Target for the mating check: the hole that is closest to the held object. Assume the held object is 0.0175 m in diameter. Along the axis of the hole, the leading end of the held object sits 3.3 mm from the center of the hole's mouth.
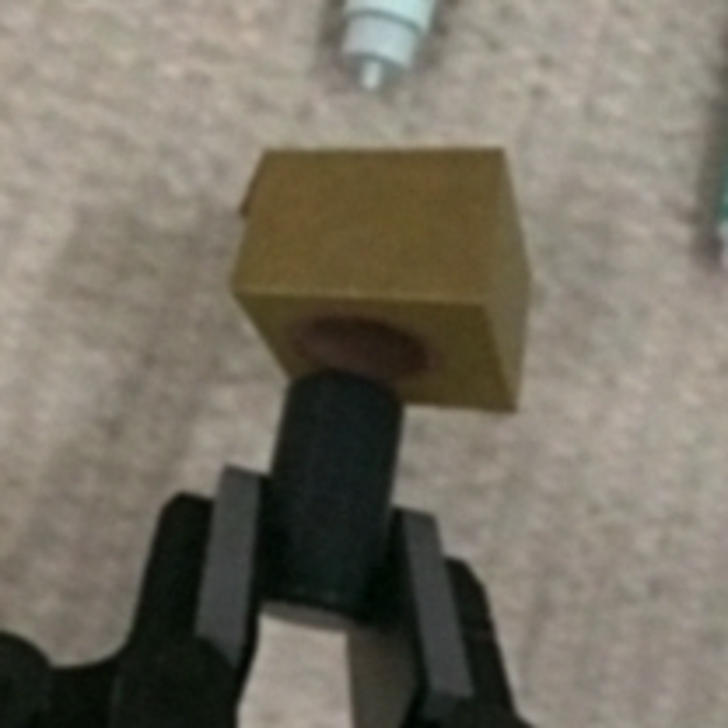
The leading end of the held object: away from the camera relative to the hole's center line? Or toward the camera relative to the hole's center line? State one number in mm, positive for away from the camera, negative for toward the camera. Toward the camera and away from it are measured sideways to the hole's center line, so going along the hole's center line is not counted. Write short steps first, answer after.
Leading end at (346, 392), hole at (362, 348)
Gap along the axis ≈ 3.3 mm
Pushed straight in, it lands at (349, 371)
Its miss has a component of 25.5 px away from the camera
Scale that way ≈ 2.85 px/mm
Offset = 25.5 / 2.85 = 8.9 mm
Answer: +8.9
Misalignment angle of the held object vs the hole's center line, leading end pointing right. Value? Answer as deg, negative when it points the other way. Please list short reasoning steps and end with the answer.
Leading end at (346, 392)
30 mm back along its center line: (309, 605)
If it were straight, that would be at (306, 604)
The difference has a component of 2.9 px right
At about 7.69 px/mm, that's 2.9 / 7.69 = 0.4 mm
Its tail end leans asin(0.4 / 30) = 1° that way, so its leading end points left
Answer: -1
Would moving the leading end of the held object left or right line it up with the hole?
right
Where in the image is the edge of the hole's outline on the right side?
(428, 361)
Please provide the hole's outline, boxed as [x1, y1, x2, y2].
[298, 316, 429, 377]
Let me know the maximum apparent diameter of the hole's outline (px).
133
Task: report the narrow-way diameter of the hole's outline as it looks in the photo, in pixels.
55
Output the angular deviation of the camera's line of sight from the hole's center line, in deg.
66
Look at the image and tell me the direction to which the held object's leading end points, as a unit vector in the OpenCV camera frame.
[0.20, -0.85, 0.50]
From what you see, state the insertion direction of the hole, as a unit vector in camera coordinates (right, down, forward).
[0.21, -0.84, 0.50]
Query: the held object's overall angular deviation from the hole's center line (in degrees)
1
